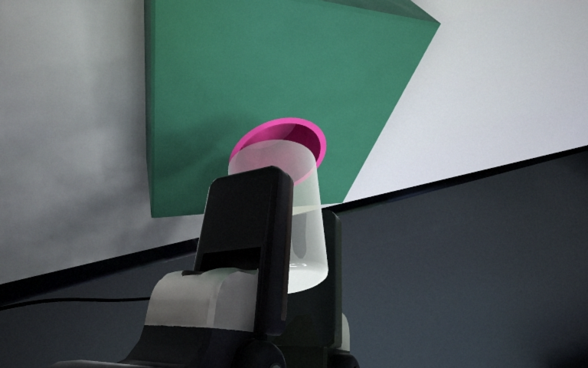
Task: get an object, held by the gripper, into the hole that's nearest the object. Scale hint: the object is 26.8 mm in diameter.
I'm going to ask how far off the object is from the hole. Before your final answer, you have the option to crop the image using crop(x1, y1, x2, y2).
crop(190, 30, 420, 260)
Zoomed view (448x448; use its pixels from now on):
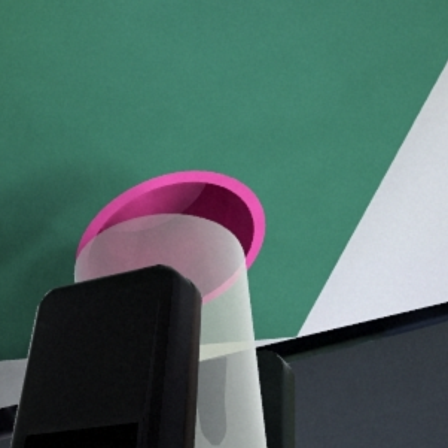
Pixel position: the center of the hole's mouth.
[173, 251]
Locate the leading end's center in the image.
[160, 269]
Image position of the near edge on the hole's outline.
[149, 190]
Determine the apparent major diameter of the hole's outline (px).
173 px
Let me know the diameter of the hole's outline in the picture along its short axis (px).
118 px
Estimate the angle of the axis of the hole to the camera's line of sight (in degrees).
47°
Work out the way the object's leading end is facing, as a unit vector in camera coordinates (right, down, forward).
[-0.13, -0.83, 0.54]
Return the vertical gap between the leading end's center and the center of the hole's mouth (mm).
5.3 mm
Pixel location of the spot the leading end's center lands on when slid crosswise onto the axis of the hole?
[183, 274]
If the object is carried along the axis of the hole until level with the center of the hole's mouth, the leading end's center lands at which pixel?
[151, 246]
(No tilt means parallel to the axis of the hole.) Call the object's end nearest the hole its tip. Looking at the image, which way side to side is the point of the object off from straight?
Right
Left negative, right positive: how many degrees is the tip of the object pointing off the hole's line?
12°
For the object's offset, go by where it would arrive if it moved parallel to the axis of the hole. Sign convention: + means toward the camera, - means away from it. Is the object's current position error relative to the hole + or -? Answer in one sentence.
The error is +.
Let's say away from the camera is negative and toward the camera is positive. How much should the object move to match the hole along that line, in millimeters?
-3.2 mm
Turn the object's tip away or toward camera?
away
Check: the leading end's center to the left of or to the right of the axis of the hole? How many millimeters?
left, 3.0 mm
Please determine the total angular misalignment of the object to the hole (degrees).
13°
